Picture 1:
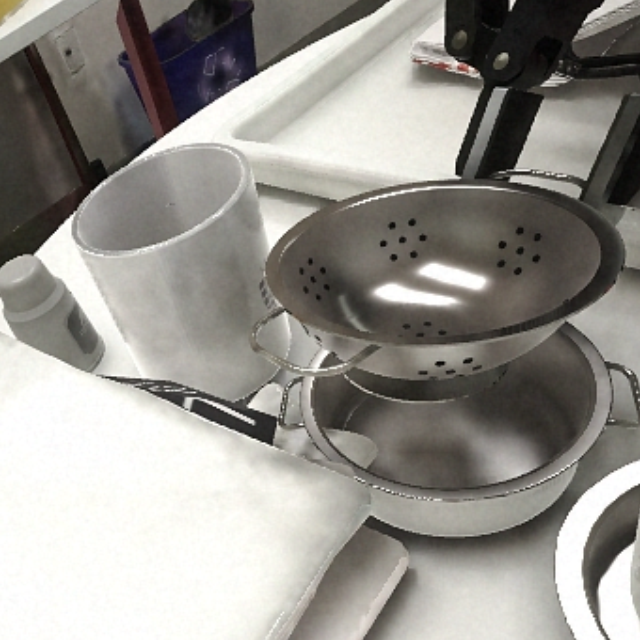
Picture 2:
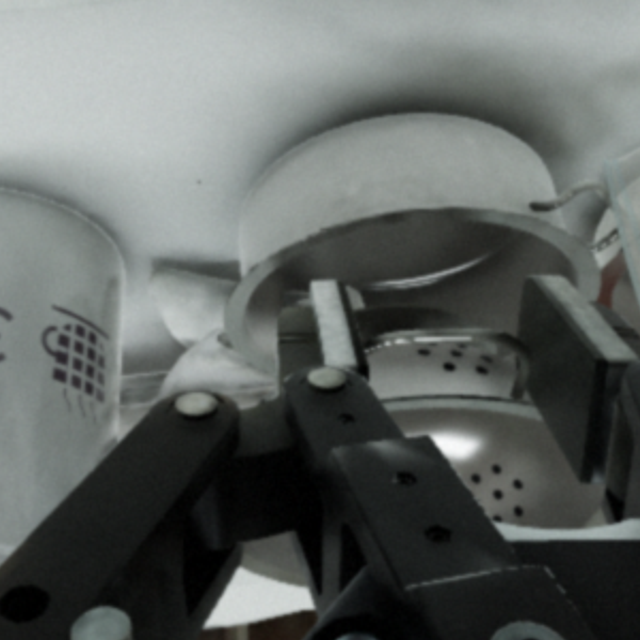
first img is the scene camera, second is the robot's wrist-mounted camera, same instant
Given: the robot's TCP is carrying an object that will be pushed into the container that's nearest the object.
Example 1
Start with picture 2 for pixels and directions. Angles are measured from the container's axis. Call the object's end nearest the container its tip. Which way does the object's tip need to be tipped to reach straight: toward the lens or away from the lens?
Toward the lens, by 9°.

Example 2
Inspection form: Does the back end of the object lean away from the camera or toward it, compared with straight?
The back end leans 9° toward the camera.

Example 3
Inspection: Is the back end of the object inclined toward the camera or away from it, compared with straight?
The back end is inclined 9° toward the camera.

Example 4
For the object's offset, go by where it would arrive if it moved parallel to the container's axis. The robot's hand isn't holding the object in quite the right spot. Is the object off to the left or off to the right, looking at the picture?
It's off to the left.
